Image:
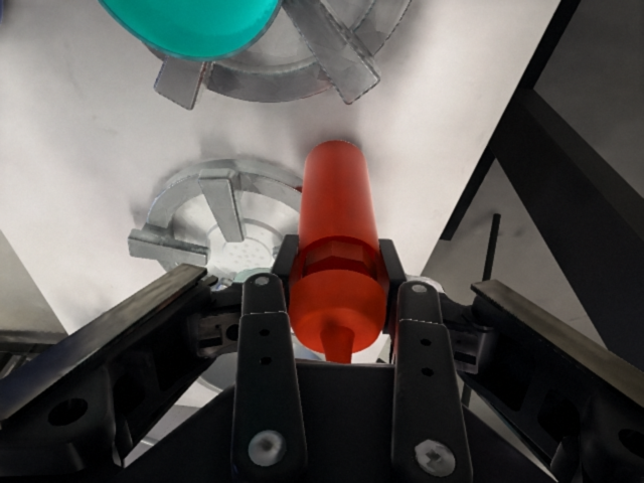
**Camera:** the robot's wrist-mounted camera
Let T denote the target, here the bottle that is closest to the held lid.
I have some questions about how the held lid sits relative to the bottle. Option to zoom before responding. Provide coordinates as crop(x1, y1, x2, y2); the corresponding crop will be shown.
crop(260, 240, 460, 440)
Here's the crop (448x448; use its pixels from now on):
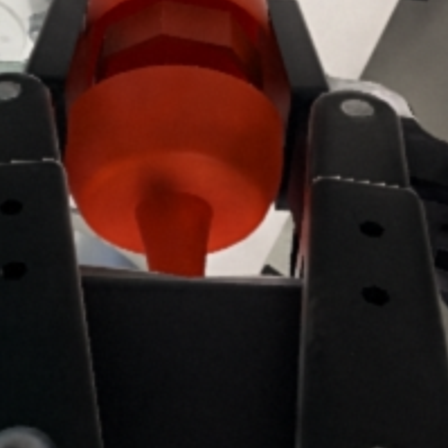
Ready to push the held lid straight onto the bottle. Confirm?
Yes. It's lined up and straight, so slide it straight on.
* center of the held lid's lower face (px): [172, 140]
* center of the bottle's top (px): [175, 94]
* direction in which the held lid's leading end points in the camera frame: [0.04, -0.68, 0.74]
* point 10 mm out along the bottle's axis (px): [173, 142]
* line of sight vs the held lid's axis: 52°
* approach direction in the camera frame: [0.06, -0.69, 0.72]
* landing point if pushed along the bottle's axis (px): [174, 88]
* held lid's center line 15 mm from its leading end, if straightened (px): [169, 224]
